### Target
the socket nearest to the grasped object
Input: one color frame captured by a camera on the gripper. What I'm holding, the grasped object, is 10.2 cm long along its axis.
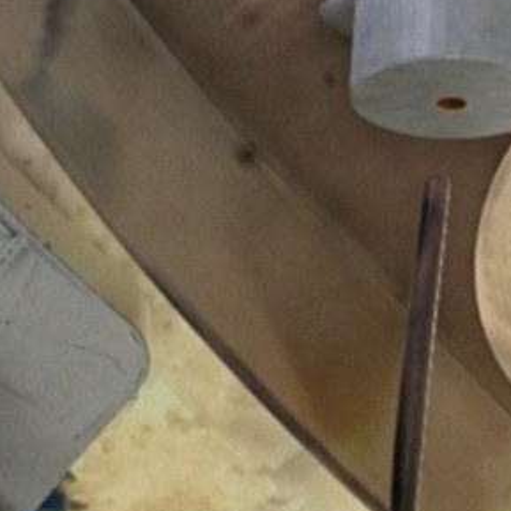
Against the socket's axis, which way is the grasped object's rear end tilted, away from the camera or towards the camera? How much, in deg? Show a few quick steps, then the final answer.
If it were straight, the grasped object would be seen about 72° from end-on
It's seen about 87° from end-on
Its rear end leans 87 - 72 = 15° away from the camera, so its leading end points towards the camera
Final answer: Away, 15 degrees

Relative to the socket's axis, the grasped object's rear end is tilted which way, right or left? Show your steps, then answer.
Leading end at [437, 172]
50 mm back along its center line: [414, 424]
If it were straight, that would be at [434, 437]
The difference has a component of 21.2 px left
At about 5.3 px/mm, that's 21.2 / 5.3 = 4.0 mm
Its rear end leans asin(4.0 / 50) = 5° that way, so its leading end points right
Final answer: Left

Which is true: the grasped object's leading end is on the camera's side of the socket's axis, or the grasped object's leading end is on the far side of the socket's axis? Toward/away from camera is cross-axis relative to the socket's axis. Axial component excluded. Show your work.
Leading end at [437, 172], socket at [451, 103]
Gap along the axis ≈ 15.2 mm
Pushed straight in, it lands at [439, 100]
Its miss has a component of 3.4 px towards the camera
Scale that way ≈ 1.96 px/mm
Offset = 3.4 / 1.96 = 1.7 mm
Final answer: Camera's side

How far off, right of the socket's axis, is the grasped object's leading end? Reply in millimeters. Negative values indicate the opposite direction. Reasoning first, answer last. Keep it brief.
Leading end at [437, 172], socket at [451, 103]
Gap along the axis ≈ 15.2 mm
Pushed straight in, it lands at [439, 100]
Its miss has a component of 12.3 px left
Scale that way ≈ 4.97 px/mm
Offset = 12.3 / 4.97 = 2.5 mm
Final answer: -2.5

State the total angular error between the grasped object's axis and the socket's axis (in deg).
15 degrees
